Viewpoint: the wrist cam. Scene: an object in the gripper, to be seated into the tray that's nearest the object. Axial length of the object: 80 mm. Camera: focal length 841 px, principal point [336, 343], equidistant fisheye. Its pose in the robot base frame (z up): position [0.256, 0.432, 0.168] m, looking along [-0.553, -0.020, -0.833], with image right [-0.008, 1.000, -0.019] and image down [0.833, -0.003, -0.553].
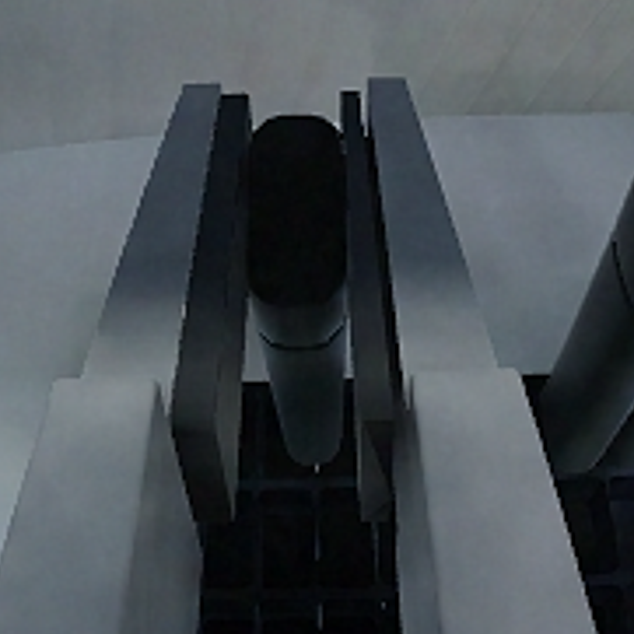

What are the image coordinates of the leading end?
[312, 408]

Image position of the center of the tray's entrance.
[316, 431]

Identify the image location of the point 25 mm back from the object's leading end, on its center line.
[309, 368]

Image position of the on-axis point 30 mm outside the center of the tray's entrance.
[309, 351]

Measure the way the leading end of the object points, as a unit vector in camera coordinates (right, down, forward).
[-0.01, 0.33, 0.94]

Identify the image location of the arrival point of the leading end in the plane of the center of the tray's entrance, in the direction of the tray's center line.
[315, 445]

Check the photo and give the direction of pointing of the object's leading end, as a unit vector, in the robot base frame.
[-0.25, -0.03, -0.97]

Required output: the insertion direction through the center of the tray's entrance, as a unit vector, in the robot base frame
[0.00, 0.00, -1.00]

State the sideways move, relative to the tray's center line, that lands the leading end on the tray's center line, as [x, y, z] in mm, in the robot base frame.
[-3.1, 0.1, 0.0]

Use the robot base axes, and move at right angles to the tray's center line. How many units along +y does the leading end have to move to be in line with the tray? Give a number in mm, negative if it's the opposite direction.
0.1

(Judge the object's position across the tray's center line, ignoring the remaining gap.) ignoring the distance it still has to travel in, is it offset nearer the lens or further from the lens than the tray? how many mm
nearer the lens, 3.1 mm

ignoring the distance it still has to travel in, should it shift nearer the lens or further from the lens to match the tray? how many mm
further from the lens, 3.1 mm

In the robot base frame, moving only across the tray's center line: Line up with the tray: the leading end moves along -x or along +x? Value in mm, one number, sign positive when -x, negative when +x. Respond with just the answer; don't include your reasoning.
3.1

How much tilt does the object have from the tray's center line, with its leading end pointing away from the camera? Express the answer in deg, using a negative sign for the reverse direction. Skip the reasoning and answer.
14

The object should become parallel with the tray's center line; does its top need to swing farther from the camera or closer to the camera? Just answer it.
farther
